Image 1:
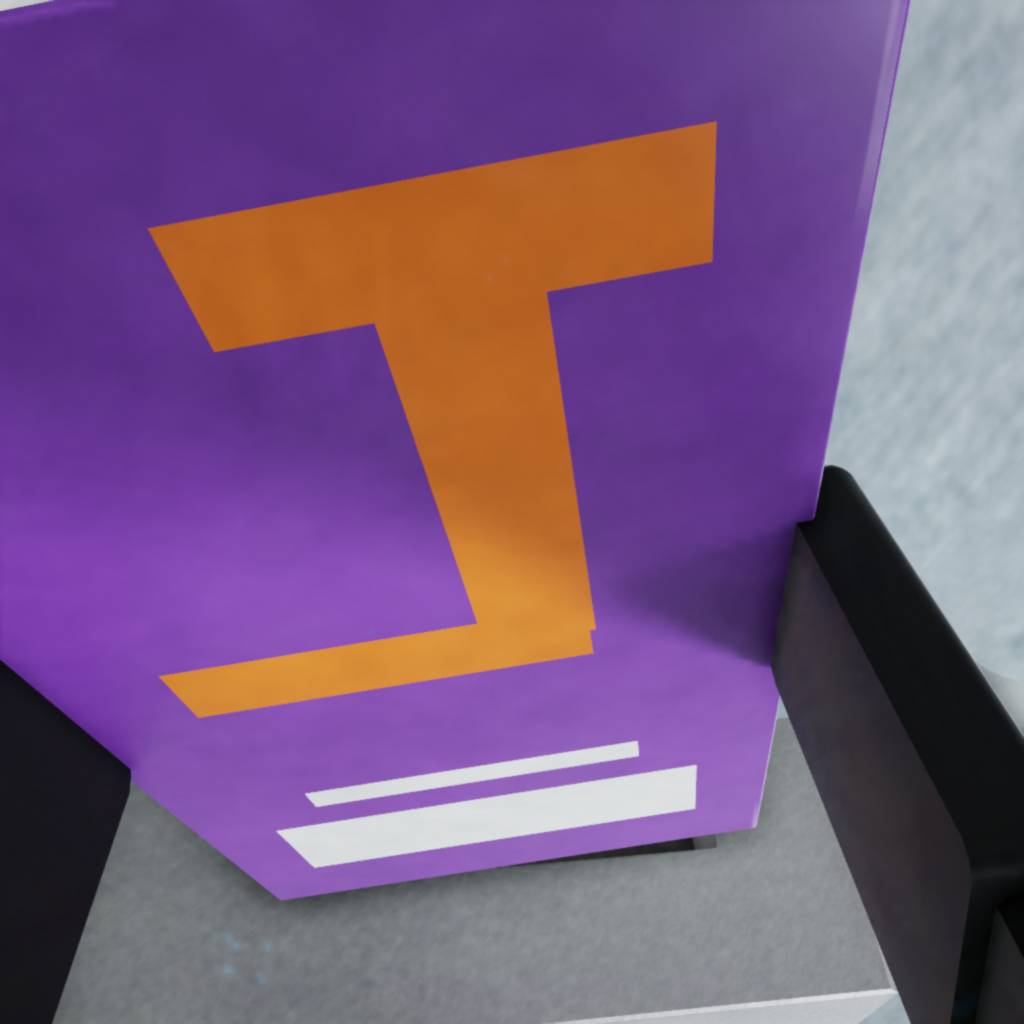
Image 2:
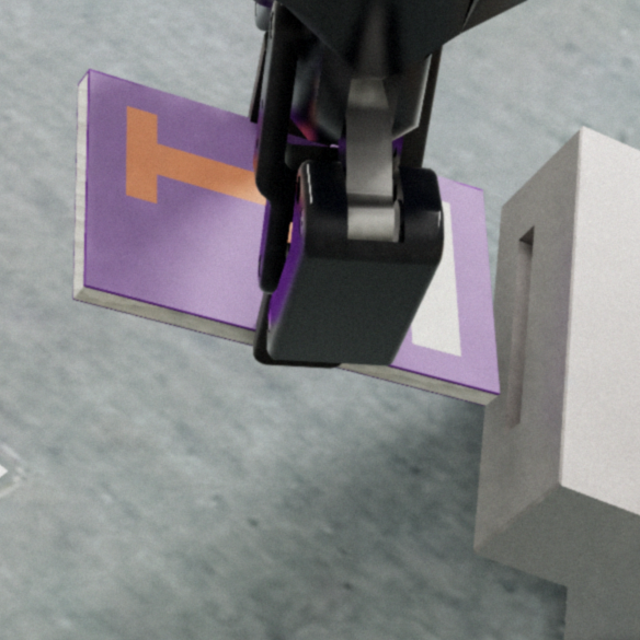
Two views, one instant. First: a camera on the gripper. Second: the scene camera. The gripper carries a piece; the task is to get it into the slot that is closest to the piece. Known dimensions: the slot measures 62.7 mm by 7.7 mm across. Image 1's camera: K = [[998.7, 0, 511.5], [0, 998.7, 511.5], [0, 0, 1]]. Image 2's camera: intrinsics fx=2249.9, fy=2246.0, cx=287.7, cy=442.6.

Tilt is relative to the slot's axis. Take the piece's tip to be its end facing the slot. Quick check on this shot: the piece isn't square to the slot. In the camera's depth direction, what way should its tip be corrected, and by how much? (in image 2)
Toward the camera, 7°

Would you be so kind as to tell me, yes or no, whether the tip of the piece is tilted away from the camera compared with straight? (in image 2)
Yes

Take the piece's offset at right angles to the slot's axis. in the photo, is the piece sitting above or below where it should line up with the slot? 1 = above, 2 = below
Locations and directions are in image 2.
1

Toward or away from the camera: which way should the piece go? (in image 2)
Away from the camera

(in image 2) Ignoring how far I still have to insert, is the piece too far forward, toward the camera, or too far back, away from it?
It's too far forward.

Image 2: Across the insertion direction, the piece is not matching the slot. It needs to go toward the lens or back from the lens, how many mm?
Back from the lens, 3 mm.

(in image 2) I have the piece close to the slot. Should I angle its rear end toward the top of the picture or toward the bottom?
Top

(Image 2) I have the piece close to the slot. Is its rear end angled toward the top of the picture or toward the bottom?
Bottom

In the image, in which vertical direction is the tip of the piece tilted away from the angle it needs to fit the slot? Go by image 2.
Up
